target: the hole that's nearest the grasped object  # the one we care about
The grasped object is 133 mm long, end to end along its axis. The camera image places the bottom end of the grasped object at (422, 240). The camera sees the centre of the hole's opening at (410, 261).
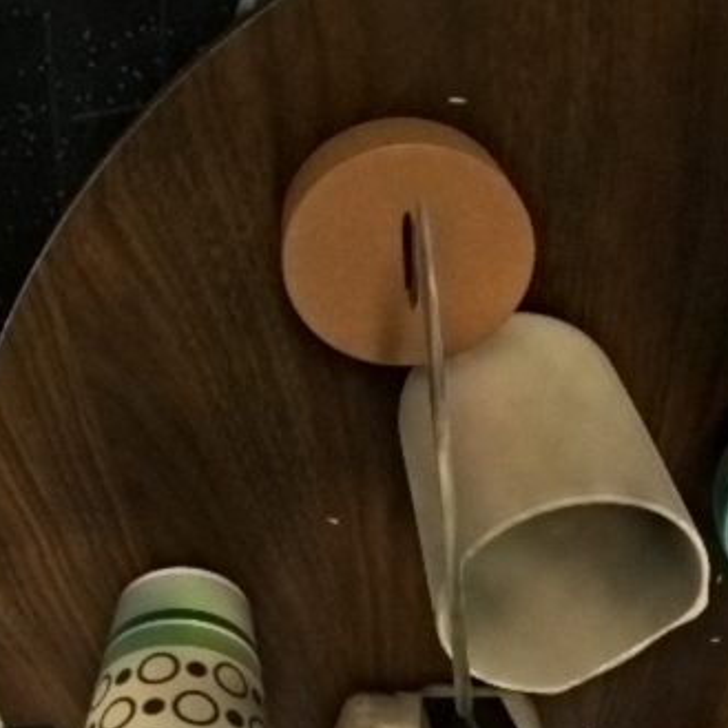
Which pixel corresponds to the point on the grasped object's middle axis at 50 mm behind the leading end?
(440, 416)
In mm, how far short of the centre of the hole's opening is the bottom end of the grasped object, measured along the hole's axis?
35.9 mm
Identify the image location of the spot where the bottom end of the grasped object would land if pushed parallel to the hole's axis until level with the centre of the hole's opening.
(403, 189)
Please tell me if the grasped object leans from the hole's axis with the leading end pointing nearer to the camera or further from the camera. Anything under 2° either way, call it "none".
nearer
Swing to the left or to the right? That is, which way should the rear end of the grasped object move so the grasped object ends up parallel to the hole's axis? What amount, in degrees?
right, 9°
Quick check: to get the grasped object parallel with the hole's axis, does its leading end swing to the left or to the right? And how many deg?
left, 9°
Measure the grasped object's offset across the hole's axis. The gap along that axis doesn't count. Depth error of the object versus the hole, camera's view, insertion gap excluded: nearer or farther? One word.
nearer
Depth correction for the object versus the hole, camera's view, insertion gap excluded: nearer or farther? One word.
farther
